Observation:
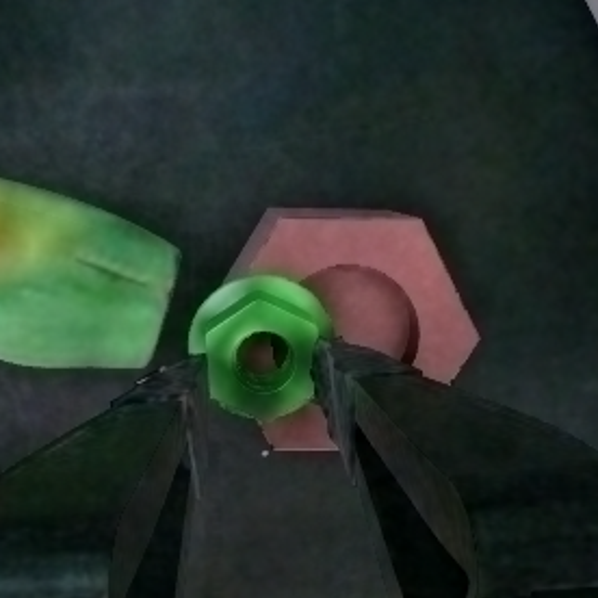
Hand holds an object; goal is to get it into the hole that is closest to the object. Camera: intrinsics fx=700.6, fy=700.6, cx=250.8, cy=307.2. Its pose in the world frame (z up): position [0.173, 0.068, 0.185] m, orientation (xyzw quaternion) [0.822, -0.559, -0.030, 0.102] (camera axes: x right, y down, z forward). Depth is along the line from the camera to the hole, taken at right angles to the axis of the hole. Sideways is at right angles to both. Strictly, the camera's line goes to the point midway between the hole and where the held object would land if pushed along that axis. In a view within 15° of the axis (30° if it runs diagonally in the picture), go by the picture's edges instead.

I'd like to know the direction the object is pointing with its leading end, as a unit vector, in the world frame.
[-0.01, -0.06, -1.00]
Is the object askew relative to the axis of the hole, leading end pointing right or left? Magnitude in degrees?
Right, 2°
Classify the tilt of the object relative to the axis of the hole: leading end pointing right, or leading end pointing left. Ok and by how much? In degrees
Right, 2°
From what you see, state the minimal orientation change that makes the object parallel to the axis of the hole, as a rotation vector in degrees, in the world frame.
[4, 0, 0]
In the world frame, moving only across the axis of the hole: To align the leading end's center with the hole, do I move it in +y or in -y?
-y
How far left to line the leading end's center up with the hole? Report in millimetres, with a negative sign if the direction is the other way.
-18
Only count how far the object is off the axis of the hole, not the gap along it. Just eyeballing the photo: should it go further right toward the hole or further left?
It should go further right.
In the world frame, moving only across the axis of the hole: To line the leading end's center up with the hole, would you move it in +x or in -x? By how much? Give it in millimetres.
+x, 9 mm
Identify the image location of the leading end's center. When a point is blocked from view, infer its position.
[261, 347]
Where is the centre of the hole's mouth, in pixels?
[345, 338]
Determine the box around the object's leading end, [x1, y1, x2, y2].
[188, 274, 335, 417]
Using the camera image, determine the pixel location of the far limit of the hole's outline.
[378, 400]
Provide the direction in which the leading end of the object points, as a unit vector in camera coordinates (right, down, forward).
[-0.01, -0.17, 0.98]
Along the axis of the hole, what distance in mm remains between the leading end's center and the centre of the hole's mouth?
1 mm
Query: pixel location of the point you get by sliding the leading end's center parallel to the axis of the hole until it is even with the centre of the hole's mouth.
[261, 345]
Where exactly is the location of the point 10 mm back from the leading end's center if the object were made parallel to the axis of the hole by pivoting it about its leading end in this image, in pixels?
[265, 359]
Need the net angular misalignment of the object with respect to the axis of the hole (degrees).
4°
